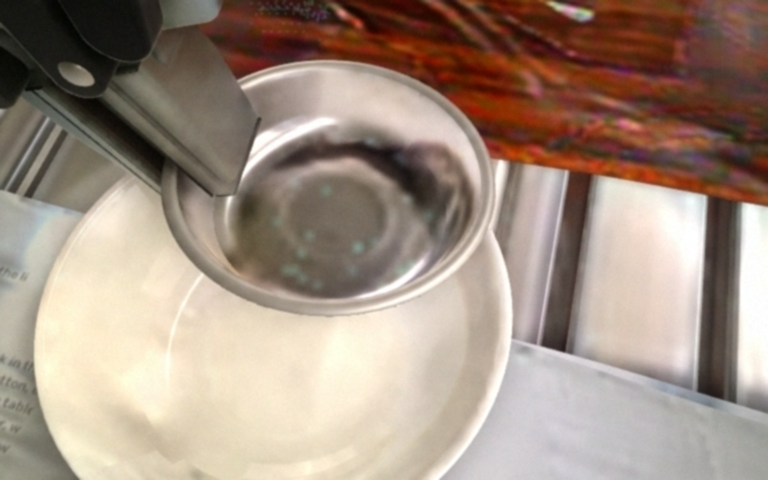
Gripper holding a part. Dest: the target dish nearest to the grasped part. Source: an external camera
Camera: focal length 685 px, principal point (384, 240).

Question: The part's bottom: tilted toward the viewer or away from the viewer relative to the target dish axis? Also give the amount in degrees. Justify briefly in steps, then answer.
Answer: Bottom at (331, 216)
10 mm back along its center line: (331, 186)
If it were straight, that would be at (326, 192)
The difference has a component of 4.2 px away from the viewer
At about 4.22 px/mm, that's 4.2 / 4.22 = 1.0 mm
Its tail end leans asin(1.0 / 10) = 6° that way, so its bottom points toward the viewer
Answer: toward, 6°
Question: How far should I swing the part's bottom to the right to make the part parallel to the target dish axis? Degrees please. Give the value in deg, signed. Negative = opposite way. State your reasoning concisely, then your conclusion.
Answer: Bottom at (331, 216)
10 mm back along its center line: (331, 186)
If it were straight, that would be at (326, 192)
The difference has a component of 6.2 px to the right
At about 4.95 px/mm, that's 6.2 / 4.95 = 1.3 mm
Its tail end leans asin(1.3 / 10) = 7° that way, so its bottom points to the left
Answer: 7
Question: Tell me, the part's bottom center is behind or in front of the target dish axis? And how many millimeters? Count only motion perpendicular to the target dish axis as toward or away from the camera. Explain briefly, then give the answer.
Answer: Bottom at (331, 216), target dish at (272, 299)
Gap along the axis ≈ 7.2 mm
Pushed straight in, it lands at (334, 232)
Its miss has a component of 47.2 px away from the viewer
Scale that way ≈ 4.09 px/mm
Offset = 47.2 / 4.09 = 11.5 mm
Answer: behind, 11.5 mm
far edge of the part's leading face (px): (303, 138)
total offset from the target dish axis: 20.5 mm
